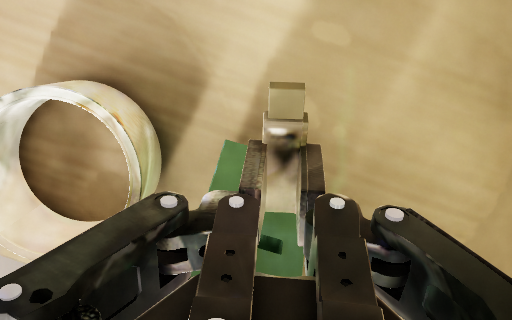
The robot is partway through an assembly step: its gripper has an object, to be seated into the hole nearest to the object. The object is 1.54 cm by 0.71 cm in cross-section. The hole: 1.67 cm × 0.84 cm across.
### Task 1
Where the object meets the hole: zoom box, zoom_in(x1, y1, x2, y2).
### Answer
zoom_in(180, 90, 380, 290)
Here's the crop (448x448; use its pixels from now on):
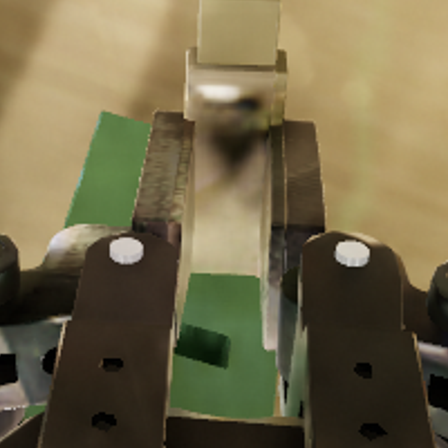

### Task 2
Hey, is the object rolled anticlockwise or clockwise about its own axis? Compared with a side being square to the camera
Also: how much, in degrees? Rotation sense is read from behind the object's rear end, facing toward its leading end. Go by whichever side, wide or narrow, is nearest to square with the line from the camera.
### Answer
Anticlockwise, 3.0°

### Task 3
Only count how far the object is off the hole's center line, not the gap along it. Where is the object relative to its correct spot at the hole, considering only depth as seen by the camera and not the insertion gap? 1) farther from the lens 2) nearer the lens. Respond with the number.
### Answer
1

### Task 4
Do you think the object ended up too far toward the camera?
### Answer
No

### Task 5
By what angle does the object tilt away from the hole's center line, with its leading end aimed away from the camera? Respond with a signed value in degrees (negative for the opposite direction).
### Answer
4.1

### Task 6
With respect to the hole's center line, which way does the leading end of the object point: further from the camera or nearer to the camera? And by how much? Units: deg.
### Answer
Further, 4.1°

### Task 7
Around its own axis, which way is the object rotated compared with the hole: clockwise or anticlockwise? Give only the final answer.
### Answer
Anticlockwise

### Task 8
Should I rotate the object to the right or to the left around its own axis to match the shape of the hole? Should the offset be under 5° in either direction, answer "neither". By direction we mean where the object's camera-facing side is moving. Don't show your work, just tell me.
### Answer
Left

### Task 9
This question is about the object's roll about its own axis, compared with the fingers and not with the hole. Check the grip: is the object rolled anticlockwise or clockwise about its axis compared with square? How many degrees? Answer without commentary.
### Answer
Anticlockwise, 2.0°
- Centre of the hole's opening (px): [186, 340]
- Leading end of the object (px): [223, 262]
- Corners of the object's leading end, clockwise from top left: [180, 247], [266, 250], [267, 278], [179, 275]
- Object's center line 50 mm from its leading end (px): [239, 24]
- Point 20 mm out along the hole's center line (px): [215, 266]
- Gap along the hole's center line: 19.7 mm
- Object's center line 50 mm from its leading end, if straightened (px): [313, 31]
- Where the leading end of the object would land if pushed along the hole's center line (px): [195, 336]
